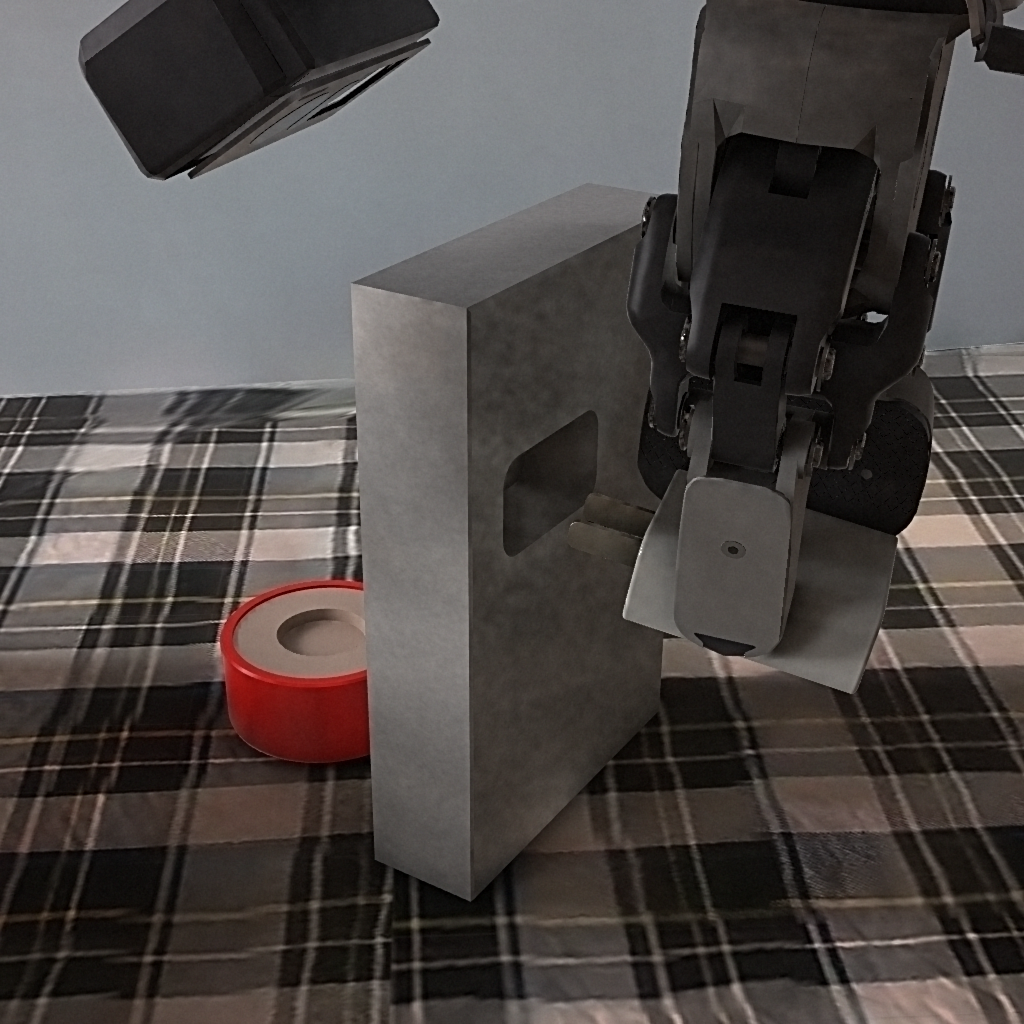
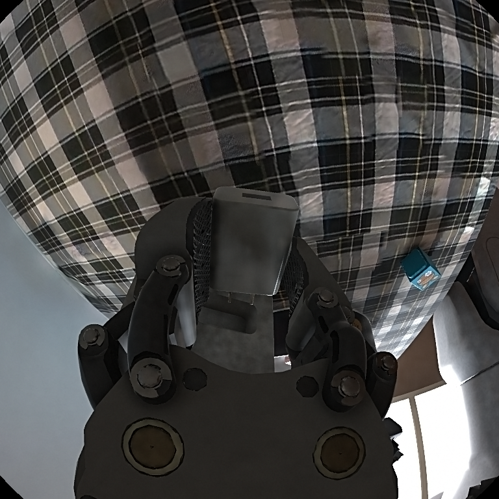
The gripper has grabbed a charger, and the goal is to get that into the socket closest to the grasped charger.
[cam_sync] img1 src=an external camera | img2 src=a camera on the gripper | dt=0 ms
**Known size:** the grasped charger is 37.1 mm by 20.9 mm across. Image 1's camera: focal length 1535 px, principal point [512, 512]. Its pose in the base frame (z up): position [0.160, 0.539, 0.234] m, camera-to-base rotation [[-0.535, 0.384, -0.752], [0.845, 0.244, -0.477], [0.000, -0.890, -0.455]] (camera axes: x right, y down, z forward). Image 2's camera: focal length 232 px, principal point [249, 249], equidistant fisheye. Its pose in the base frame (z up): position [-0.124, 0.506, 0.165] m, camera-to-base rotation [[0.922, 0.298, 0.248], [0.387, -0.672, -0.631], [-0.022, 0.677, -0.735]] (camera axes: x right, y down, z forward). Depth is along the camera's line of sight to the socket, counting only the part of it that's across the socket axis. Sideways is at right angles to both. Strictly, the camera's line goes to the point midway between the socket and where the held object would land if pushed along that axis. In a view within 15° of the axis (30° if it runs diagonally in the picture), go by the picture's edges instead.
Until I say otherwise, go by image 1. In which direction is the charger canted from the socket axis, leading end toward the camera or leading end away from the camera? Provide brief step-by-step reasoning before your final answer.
If it were straight, the charger would be seen about 64° from end-on
It's seen about 83° from end-on
Its rear end leans 83 - 64 = 19° away from the camera, so its leading end points toward the camera
Answer: Toward
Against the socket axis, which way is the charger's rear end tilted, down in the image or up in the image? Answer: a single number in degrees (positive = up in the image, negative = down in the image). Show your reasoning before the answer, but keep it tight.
Leading end at [577, 517]
50 mm back along its center line: [810, 592]
If it were straight, that would be at [802, 581]
The difference has a component of 9.3 px down in the image
At about 5.07 px/mm, that's 9.3 / 5.07 = 1.8 mm
Its rear end leans asin(1.8 / 50) = 2° that way, so its leading end points up in the image
Answer: -2
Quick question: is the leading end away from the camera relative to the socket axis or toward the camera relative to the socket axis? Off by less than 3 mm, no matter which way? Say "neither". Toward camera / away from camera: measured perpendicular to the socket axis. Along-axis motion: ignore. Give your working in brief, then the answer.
Image 1: leading end at [577, 517], socket at [552, 481]
Image 2: leading end at [240, 301], socket at [227, 312]
Let g be the gap along the axis, d the offset away from image 1's camera, and s the offset downward in image 1
s ≈ 5.8 mm
In image 1 it looks 6.9 mm out along the axis: 0.89 g + 0.46 d = 6.9
In image 2 it looks 2.6 mm across the axis (right is positive): -0.99 d + 0.11 s = 2.6
Solving: g = 8.8 mm, d = -2.0 mm
Answer: neither
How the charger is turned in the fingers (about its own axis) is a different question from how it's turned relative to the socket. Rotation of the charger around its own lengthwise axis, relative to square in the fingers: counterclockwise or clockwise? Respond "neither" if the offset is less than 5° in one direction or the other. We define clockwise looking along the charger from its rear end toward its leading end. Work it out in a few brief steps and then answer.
Across its leading end, its midline runs from [574, 530] to [580, 504]
Square in the fingers, that would run from [573, 530] to [580, 504]
So it's rolled about 1° counterclockwise
Answer: neither
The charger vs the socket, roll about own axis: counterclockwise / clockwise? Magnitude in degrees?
Clockwise, 1°
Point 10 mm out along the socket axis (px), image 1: [593, 493]
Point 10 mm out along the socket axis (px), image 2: [233, 304]
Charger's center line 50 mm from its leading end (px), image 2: [252, 224]
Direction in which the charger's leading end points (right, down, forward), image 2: [-0.13, 0.84, 0.52]
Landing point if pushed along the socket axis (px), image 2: [235, 308]
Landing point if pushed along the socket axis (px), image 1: [540, 507]
